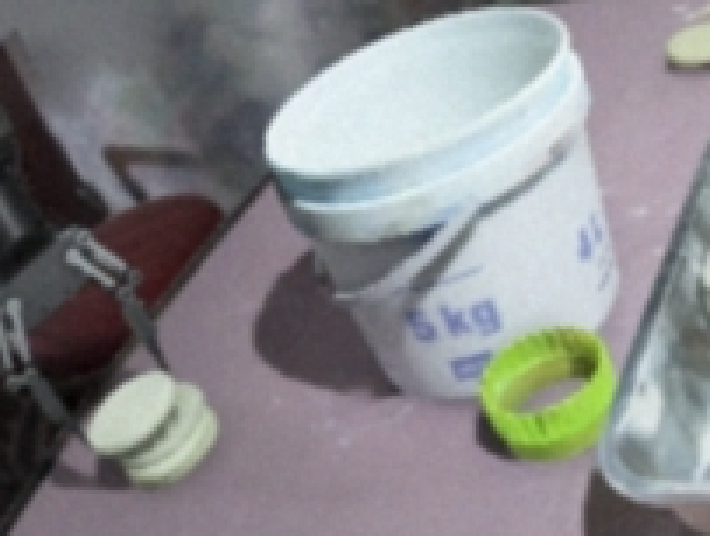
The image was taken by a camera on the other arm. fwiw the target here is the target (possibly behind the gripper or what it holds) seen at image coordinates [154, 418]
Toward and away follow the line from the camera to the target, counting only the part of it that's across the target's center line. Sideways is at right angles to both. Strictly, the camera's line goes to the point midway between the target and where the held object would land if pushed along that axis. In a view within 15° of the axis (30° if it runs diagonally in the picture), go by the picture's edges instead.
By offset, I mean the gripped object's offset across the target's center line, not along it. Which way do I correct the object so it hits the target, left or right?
right
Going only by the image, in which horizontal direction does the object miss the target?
Leftward
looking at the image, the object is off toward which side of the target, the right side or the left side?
the left side
